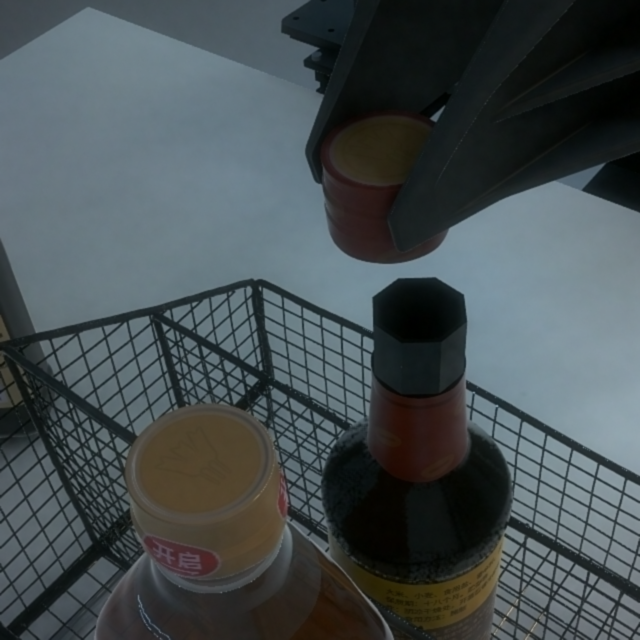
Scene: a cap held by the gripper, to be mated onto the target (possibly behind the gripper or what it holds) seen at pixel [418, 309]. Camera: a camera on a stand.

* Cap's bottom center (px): [389, 225]
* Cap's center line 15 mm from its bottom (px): [387, 179]
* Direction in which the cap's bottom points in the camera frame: [0.08, 0.68, 0.73]
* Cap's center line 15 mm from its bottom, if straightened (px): [388, 178]
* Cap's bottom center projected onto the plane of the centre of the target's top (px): [390, 298]
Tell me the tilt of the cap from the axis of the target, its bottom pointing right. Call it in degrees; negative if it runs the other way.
1
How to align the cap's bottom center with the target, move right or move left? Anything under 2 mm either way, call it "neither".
Right
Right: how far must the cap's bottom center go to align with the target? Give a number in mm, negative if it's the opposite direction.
8
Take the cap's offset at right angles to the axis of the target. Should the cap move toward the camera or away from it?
toward
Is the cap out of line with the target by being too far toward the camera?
No
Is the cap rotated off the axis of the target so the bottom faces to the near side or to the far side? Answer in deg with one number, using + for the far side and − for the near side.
2
